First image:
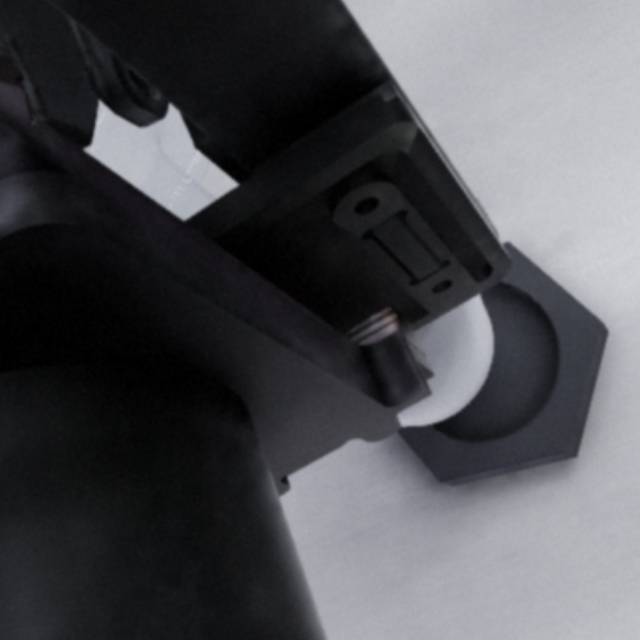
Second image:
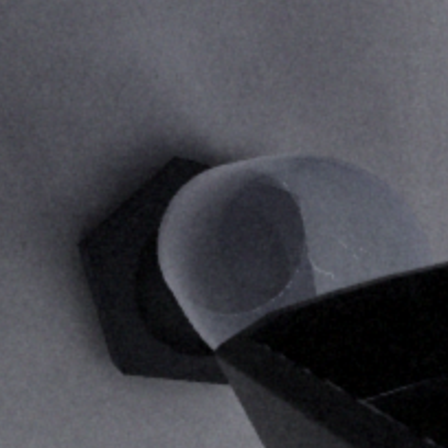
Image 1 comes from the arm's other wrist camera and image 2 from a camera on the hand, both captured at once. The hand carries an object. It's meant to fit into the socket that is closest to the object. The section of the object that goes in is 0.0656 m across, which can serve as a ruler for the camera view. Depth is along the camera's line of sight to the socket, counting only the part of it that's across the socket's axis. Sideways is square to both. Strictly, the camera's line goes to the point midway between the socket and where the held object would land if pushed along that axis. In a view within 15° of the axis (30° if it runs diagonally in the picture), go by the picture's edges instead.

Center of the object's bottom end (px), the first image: (417, 347)
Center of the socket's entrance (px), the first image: (475, 358)
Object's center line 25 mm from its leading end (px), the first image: (393, 332)
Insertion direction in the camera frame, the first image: [0.47, 0.33, 0.82]
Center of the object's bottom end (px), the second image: (237, 242)
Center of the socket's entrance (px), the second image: (216, 279)
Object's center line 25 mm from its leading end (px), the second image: (265, 253)
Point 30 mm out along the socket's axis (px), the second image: (248, 295)
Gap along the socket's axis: 16.4 mm
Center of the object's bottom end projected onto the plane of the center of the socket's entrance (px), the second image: (220, 235)
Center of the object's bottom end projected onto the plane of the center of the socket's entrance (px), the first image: (431, 356)
